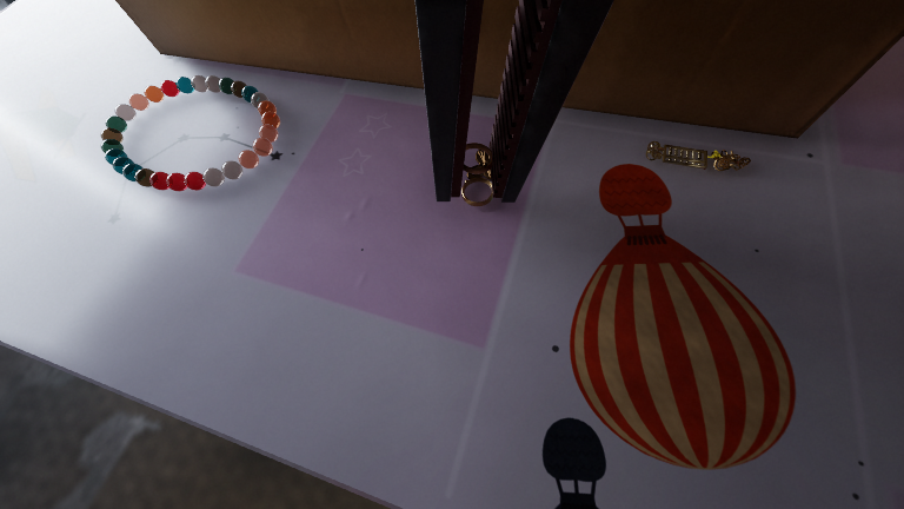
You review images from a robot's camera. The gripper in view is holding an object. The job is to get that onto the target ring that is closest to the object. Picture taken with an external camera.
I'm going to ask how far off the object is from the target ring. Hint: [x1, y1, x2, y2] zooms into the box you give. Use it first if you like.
[440, 140, 560, 260]
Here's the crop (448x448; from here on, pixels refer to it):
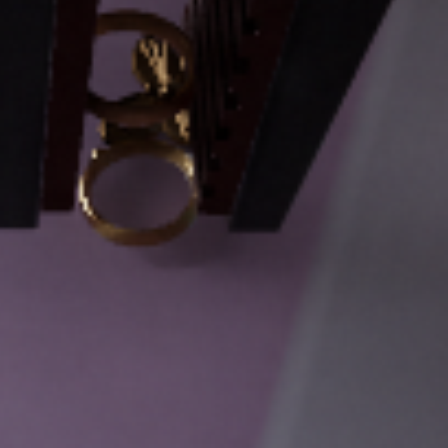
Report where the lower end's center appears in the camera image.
(133, 75)
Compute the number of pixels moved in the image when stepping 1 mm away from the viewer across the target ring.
8.1
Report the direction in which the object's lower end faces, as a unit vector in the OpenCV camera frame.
[-0.05, 0.49, 0.87]
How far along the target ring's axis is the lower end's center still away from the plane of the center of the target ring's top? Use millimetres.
16 mm
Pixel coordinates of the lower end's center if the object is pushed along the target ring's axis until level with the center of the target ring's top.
(139, 182)
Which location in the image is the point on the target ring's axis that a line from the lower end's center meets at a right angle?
(130, 76)
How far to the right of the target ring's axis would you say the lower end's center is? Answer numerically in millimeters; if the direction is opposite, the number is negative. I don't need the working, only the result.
0
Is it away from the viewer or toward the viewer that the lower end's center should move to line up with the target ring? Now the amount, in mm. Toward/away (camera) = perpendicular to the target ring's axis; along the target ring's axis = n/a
0 mm
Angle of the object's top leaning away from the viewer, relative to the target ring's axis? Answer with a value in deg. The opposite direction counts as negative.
2.2
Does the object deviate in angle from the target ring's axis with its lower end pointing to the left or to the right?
Left
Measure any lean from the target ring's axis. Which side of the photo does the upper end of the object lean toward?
The right.
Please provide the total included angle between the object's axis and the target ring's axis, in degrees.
8.8 degrees
